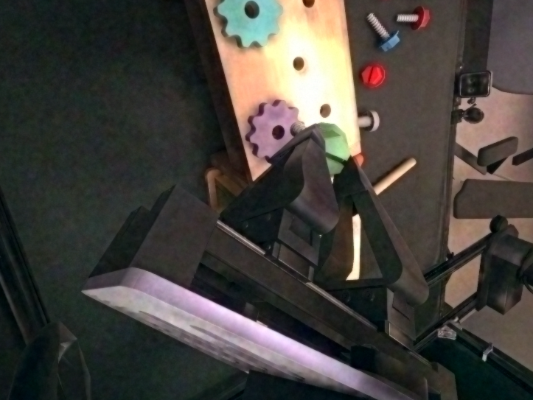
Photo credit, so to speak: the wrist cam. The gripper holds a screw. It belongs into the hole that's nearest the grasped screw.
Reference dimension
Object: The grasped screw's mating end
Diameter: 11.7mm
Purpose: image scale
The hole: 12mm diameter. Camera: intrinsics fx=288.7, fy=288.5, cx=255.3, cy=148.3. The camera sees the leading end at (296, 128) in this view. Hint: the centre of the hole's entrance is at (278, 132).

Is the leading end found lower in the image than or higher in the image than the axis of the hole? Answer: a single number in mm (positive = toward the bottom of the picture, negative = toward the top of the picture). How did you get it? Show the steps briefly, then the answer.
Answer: Leading end at (296, 128), hole at (278, 132)
Gap along the axis ≈ 21.3 mm
Pushed straight in, it lands at (281, 124)
Its miss has a component of 8.1 px toward the top of the picture
Scale that way ≈ 1.21 px/mm
Offset = 8.1 / 1.21 = 6.7 mm
Final answer: -6.7
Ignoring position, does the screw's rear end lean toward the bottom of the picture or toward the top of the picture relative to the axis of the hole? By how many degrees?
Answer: Down, 12°
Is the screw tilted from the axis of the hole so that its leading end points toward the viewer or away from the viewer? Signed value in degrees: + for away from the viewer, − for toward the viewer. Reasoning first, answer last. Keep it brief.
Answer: Leading end at (296, 128)
50 mm back along its center line: (323, 151)
If it were straight, that would be at (343, 139)
The difference has a component of 13.5 px toward the viewer
At about 1.22 px/mm, that's 13.5 / 1.22 = 11.1 mm
Its rear end leans asin(11.1 / 50) = 13° that way, so its leading end points away from the viewer
Final answer: 13
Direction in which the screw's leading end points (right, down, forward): [-0.20, -0.34, 0.92]
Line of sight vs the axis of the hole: 33°
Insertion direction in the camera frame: [-0.46, -0.19, 0.87]
